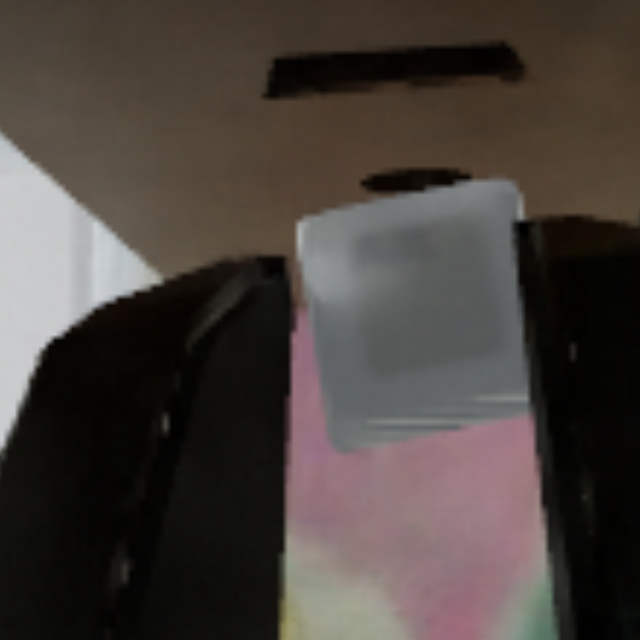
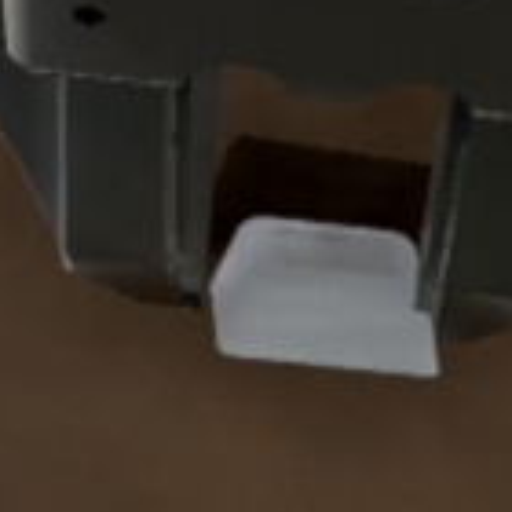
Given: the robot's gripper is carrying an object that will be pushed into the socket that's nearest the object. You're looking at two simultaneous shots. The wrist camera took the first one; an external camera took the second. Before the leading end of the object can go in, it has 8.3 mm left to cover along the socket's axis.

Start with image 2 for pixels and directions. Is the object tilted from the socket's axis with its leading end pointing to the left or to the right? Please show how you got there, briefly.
Leading end at [320, 257]
10 mm back along its center line: [329, 300]
If it were straight, that would be at [309, 303]
The difference has a component of 18.6 px to the right
At about 13.57 px/mm, that's 18.6 / 13.57 = 1.4 mm
Its tail end leans asin(1.4 / 10) = 8° that way, so its leading end points to the left
So: left

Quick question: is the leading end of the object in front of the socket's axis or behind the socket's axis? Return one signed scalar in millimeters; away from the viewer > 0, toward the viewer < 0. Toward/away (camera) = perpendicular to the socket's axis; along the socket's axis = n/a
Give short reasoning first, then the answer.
Image 2: leading end at [320, 257], socket at [328, 212]
Image 1: leading end at [402, 187], socket at [395, 70]
Let g be the gap along the axis, d the offset away from image 2's camera, and s the offset to the right in image 2
s ≈ 0.2 mm
In image 2 it looks 3.4 mm out along the axis: 0.34 g + 0.94 d = 3.4
In image 1 it looks 8.1 mm out along the axis: 0.96 g + 0.28 d + 0.01 s = 8.1
Solving: g = 8.3 mm, d = 0.6 mm
So: 0.6

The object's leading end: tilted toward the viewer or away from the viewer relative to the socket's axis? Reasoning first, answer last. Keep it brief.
Leading end at [320, 257]
10 mm back along its center line: [329, 300]
If it were straight, that would be at [309, 303]
The difference has a component of 7.7 px toward the viewer
At about 12.62 px/mm, that's 7.7 / 12.62 = 0.6 mm
Its tail end leans asin(0.6 / 10) = 3° that way, so its leading end points away from the viewer
So: away

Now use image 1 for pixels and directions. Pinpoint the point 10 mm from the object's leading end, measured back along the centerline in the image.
[430, 330]

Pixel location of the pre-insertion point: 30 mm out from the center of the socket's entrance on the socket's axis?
[415, 521]

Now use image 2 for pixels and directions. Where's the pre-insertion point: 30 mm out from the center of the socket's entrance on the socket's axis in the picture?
[295, 354]

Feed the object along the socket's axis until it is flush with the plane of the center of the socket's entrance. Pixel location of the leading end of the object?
[328, 220]

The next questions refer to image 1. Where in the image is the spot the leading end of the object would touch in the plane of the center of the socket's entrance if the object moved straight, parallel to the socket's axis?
[397, 73]
